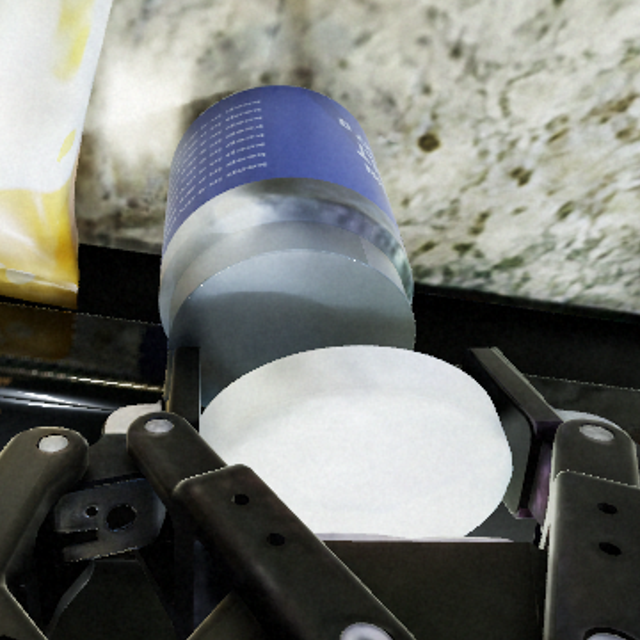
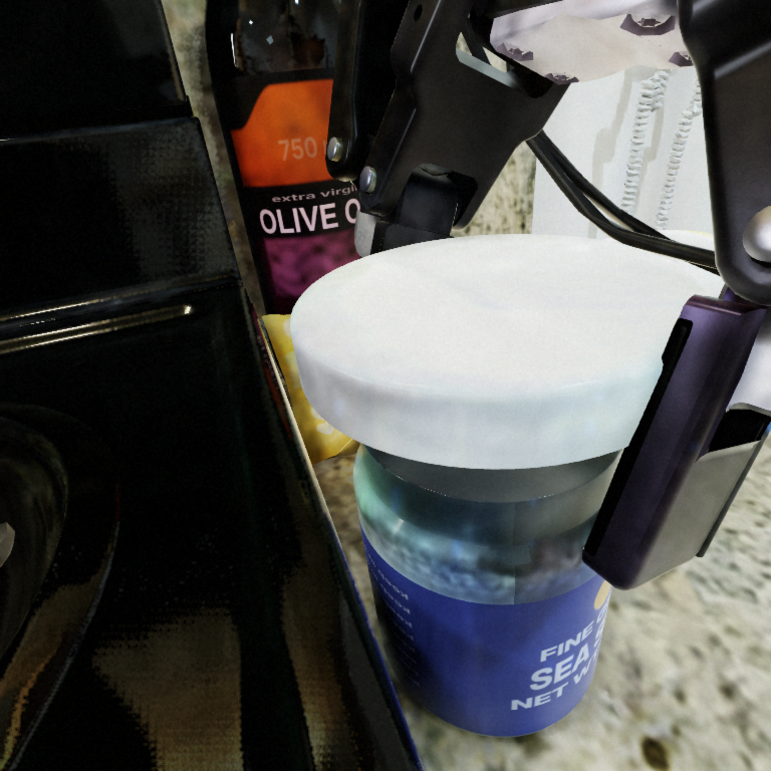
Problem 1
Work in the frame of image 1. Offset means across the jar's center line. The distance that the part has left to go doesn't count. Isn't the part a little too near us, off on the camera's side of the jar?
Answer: No
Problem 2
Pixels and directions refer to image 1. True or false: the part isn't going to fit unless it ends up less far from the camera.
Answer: True
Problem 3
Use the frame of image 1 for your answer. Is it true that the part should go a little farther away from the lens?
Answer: No
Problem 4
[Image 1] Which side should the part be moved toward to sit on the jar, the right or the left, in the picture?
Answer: left
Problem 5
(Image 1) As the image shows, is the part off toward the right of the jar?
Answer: Yes
